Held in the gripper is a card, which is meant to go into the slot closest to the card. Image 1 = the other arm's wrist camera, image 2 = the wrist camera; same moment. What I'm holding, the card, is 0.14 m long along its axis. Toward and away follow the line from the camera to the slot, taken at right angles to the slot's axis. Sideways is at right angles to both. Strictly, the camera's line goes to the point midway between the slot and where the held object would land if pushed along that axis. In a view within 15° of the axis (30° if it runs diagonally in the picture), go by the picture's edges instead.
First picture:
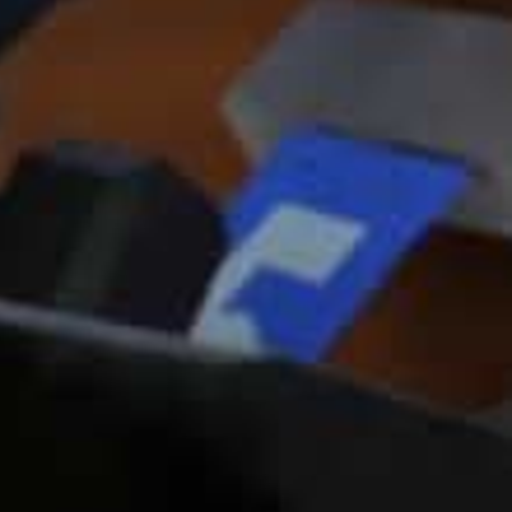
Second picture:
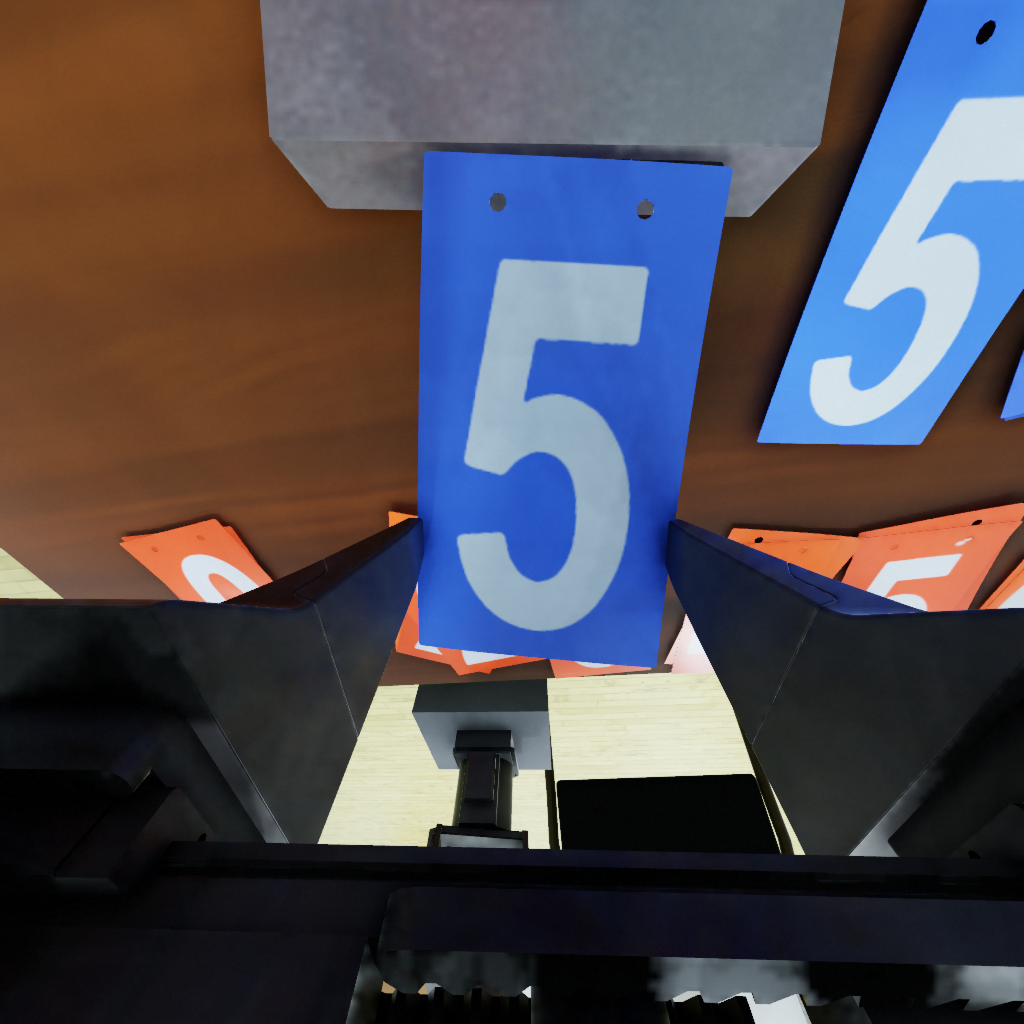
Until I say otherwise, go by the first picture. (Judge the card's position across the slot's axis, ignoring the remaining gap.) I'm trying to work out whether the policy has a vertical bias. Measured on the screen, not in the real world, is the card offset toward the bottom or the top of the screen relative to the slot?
Top

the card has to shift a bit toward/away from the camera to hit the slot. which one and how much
away, 3 mm

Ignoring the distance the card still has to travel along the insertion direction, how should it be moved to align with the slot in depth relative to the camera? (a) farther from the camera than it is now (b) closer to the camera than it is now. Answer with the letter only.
a
